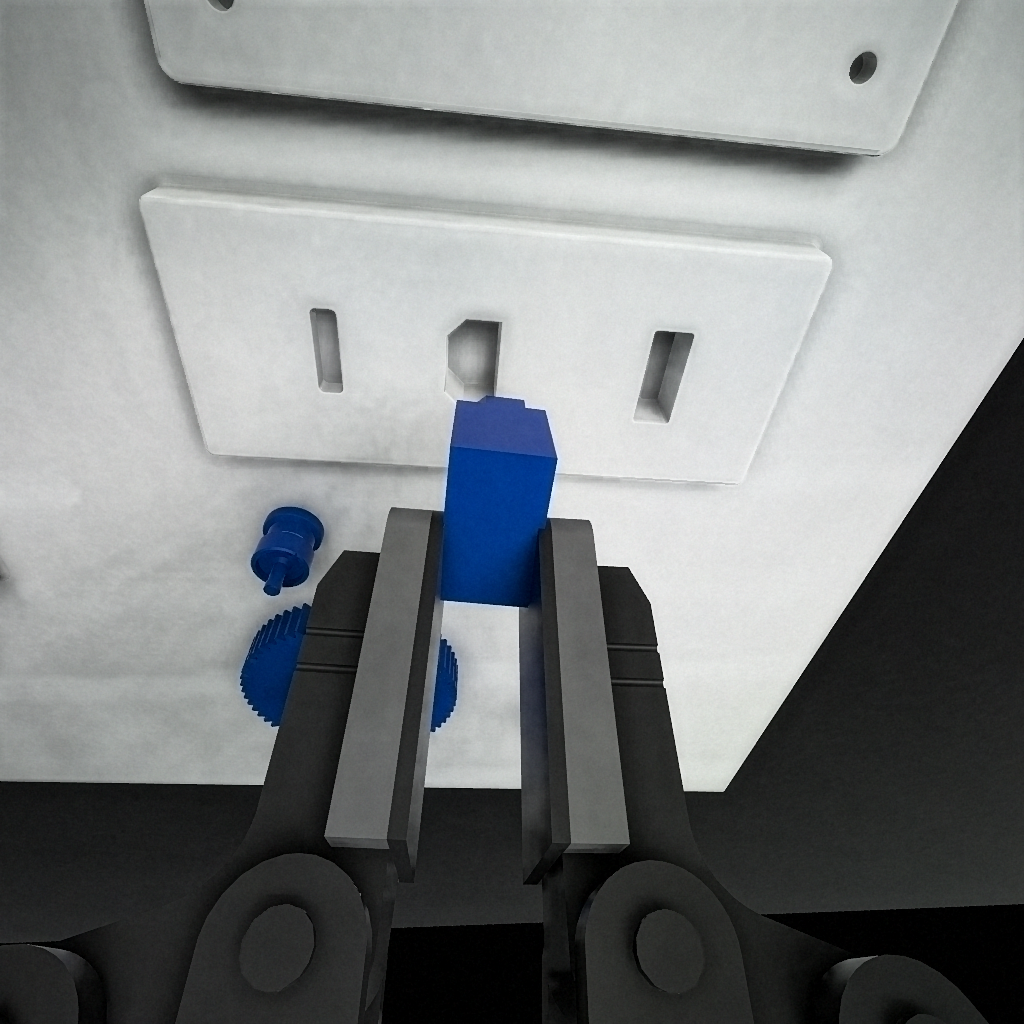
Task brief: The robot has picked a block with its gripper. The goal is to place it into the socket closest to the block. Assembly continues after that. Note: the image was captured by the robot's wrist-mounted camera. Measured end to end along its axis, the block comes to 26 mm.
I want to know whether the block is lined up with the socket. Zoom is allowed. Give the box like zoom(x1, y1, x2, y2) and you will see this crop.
zoom(230, 180, 720, 670)
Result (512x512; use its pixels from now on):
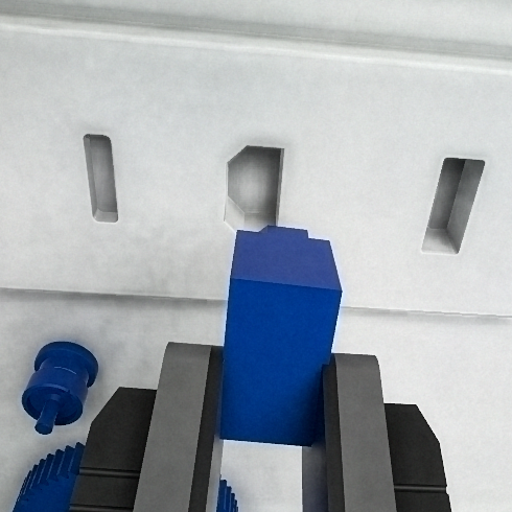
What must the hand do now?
Swing the block's back end 11 deg away from the camera, pivoting on its leading end. Move the block 3.7 mm left. Then push it straight in.
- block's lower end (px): [273, 279]
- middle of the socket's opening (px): [253, 196]
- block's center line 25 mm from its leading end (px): [275, 363]
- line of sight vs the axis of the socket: 26 deg
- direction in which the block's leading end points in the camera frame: [-0.03, -0.48, 0.88]
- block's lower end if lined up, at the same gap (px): [249, 279]
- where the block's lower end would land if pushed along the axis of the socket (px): [273, 196]
